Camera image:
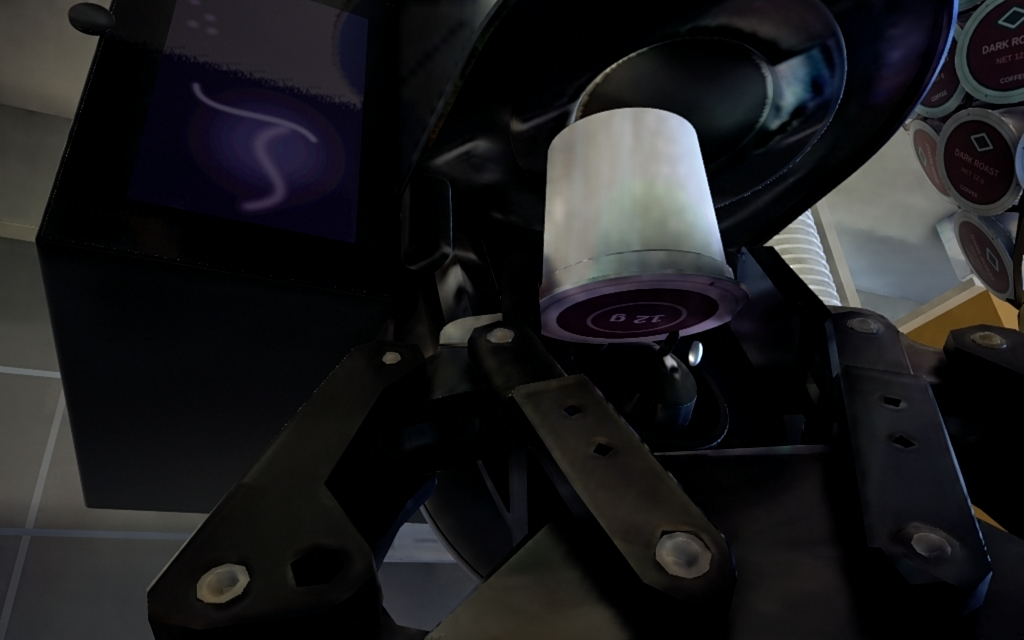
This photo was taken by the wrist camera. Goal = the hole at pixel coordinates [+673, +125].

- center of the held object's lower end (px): (621, 147)
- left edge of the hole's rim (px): (570, 151)
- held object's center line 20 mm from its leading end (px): (627, 220)
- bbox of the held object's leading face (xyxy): [547, 104, 696, 183]
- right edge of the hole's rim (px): (783, 97)
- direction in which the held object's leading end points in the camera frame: [-0.04, -0.95, 0.30]
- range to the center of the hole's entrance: 19.7 cm
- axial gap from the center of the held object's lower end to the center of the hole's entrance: 8 mm
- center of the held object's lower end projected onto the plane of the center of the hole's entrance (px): (616, 123)
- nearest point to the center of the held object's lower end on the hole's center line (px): (679, 149)
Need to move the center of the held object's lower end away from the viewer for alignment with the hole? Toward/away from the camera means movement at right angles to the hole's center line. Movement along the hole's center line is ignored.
yes
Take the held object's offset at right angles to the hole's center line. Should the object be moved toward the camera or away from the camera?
away from the camera
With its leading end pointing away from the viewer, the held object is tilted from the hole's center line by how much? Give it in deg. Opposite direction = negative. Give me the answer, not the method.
-11
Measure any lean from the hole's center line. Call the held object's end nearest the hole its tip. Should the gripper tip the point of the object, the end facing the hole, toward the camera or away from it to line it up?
Away from it
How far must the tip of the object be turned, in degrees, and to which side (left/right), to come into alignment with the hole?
5 degrees, left
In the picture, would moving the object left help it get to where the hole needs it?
No
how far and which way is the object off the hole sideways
14 mm left
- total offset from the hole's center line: 15 mm
